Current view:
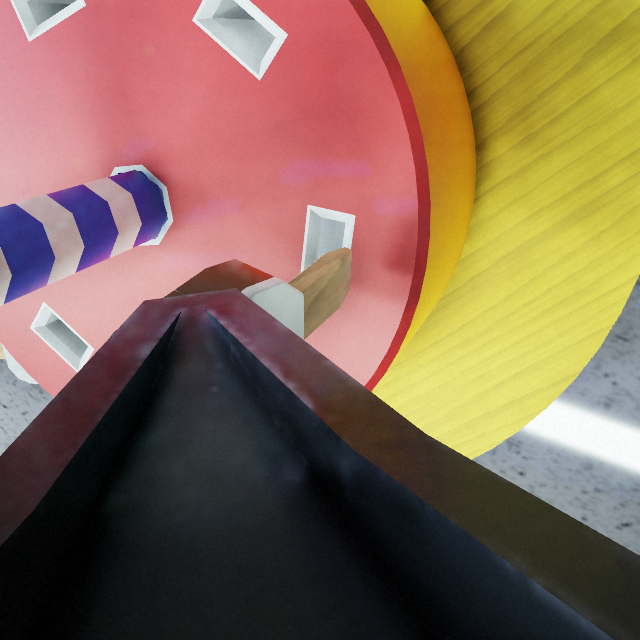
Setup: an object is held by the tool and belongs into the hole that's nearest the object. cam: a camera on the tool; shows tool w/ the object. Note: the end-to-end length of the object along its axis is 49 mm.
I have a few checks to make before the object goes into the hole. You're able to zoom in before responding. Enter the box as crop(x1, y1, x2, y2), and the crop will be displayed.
crop(270, 170, 470, 370)
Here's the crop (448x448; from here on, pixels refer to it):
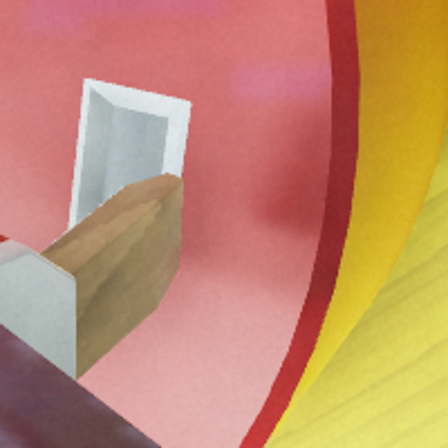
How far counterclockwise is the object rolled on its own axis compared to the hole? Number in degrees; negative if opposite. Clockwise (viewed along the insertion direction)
-3
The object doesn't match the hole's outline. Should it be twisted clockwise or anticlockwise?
anticlockwise
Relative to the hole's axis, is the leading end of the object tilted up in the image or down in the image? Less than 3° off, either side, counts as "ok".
Up
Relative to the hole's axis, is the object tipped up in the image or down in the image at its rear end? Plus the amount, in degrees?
14° down
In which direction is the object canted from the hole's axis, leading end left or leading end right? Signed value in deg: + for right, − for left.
14
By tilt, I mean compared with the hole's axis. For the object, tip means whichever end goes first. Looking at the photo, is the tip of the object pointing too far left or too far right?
It's pointing too far right.
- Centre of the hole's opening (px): (125, 185)
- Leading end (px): (174, 219)
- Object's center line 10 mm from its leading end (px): (84, 295)
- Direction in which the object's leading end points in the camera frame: [0.58, -0.52, 0.62]
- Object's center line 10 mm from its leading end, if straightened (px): (116, 266)
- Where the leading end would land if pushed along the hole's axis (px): (205, 194)
